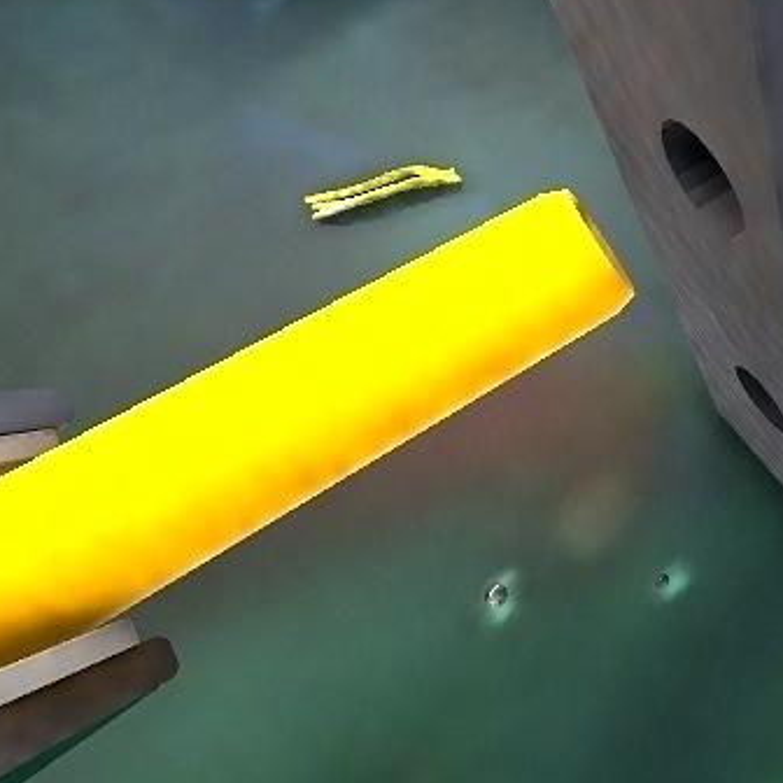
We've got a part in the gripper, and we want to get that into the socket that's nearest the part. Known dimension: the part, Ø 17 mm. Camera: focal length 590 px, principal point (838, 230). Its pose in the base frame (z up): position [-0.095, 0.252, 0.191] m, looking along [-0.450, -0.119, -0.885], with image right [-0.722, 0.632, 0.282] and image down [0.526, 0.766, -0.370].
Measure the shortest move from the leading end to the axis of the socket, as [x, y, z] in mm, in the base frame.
[0.0, 0.7, 2.3]
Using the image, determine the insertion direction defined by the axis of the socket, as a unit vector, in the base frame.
[-1.00, 0.00, 0.00]
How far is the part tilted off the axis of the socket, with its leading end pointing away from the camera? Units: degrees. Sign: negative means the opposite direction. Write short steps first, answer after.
If it were straight, the part would be seen about 82° from end-on
It's seen about 94° from end-on
Its rear end leans 94 - 82 = 12° further from the camera, so its leading end points nearer to the camera
Answer: -12
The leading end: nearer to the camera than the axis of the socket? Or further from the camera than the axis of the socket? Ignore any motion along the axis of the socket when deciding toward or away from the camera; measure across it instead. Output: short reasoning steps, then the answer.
Leading end at (602, 242), socket at (702, 182)
Gap along the axis ≈ 14.4 mm
Pushed straight in, it lands at (697, 185)
Its miss has a component of 5.6 px further from the camera
Scale that way ≈ 2.36 px/mm
Offset = 5.6 / 2.36 = 2.4 mm
Answer: further
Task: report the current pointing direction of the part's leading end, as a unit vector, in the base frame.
[-0.98, 0.09, 0.18]
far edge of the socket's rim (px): (684, 192)
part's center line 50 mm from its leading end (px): (150, 496)
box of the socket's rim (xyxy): [661, 119, 744, 240]
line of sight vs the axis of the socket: 72°
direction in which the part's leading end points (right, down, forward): [0.82, -0.51, 0.27]
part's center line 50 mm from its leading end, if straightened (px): (80, 551)
